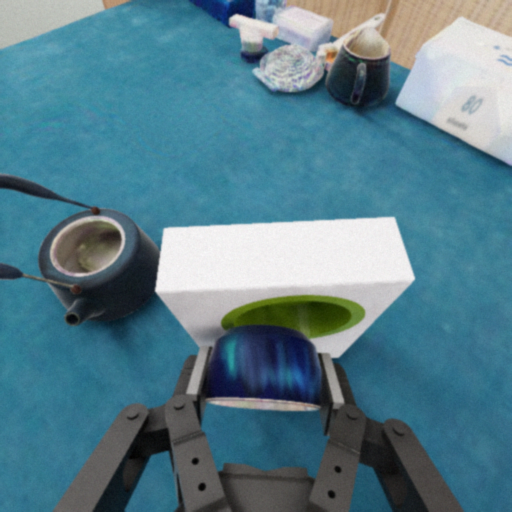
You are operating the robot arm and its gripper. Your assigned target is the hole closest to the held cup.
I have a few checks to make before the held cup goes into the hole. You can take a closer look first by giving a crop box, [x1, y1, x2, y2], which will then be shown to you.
[160, 170, 430, 440]
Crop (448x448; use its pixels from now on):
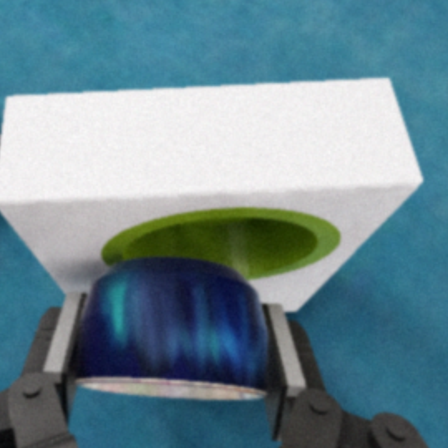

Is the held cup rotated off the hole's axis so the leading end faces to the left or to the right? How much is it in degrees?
right, 6°

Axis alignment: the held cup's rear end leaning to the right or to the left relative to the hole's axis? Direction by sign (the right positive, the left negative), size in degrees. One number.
-6

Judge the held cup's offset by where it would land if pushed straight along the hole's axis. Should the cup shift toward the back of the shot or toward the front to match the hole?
Toward the front

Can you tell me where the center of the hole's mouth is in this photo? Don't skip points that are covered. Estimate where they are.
(219, 253)

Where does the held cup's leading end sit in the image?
(175, 276)

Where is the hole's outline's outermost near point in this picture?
(221, 217)

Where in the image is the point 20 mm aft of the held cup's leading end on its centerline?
(172, 335)

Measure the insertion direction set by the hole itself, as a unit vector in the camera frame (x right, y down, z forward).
[-0.04, -0.86, 0.50]

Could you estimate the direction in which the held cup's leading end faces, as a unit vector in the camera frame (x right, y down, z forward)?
[0.06, -0.87, 0.50]

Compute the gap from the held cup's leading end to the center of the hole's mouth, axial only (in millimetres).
3.4 mm

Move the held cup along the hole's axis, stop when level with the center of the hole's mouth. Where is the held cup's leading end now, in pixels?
(174, 267)

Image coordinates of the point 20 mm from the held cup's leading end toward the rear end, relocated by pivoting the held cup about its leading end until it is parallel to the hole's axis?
(178, 335)

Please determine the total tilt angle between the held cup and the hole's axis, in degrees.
6°
